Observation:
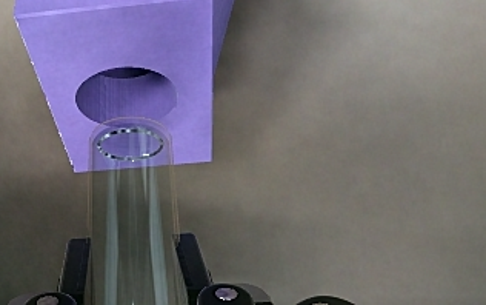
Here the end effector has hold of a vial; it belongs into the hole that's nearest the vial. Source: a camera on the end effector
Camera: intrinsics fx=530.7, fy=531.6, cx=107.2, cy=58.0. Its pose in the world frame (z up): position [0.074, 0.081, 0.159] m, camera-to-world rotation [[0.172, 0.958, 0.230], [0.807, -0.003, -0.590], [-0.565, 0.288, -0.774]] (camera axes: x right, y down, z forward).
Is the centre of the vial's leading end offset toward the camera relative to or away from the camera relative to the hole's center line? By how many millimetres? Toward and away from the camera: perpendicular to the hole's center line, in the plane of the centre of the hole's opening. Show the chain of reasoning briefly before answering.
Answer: Leading end at [130, 134], hole at [126, 99]
Gap along the axis ≈ 1.2 mm
Pushed straight in, it lands at [129, 131]
Its miss has a component of 31.7 px away from the camera
Scale that way ≈ 1.8 px/mm
Offset = 31.7 / 1.8 = 17.6 mm
So: away, 17.6 mm
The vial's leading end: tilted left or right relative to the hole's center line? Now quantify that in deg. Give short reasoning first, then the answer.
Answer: Leading end at [130, 134]
30 mm back along its center line: [132, 226]
If it were straight, that would be at [134, 223]
The difference has a component of 1.7 px left
At about 3.44 px/mm, that's 1.7 / 3.44 = 0.5 mm
Its rear end leans asin(0.5 / 30) = 1° that way, so its leading end points right
So: right, 1 degree
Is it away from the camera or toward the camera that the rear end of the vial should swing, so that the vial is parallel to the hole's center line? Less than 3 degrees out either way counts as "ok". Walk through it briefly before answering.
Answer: Leading end at [130, 134]
30 mm back along its center line: [132, 226]
If it were straight, that would be at [134, 223]
The difference has a component of 3.4 px away from the camera
At about 1.41 px/mm, that's 3.4 / 1.41 = 2.4 mm
Its rear end leans asin(2.4 / 30) = 5° that way, so its leading end points toward the camera
So: toward
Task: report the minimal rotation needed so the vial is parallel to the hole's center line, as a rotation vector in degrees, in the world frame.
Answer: [-1, -3, 3]
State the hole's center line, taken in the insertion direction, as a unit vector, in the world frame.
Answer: [-0.58, -0.39, -0.71]
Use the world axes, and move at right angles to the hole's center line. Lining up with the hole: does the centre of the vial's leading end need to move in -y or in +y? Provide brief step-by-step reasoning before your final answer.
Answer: Move right ≈ -0.7 mm, along [0.12, 0.83, -0.55]
Move away from the camera ≈ -17.6 mm, along [0.80, -0.41, -0.43]
y: -0.7 × 0.83 + -17.6 × -0.41 = 6.6 mm
So: +y
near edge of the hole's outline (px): [124, 67]
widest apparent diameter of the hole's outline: 102 px
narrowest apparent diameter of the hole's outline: 60 px
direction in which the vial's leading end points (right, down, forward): [0.00, -0.81, 0.58]
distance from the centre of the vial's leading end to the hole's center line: 17.7 mm
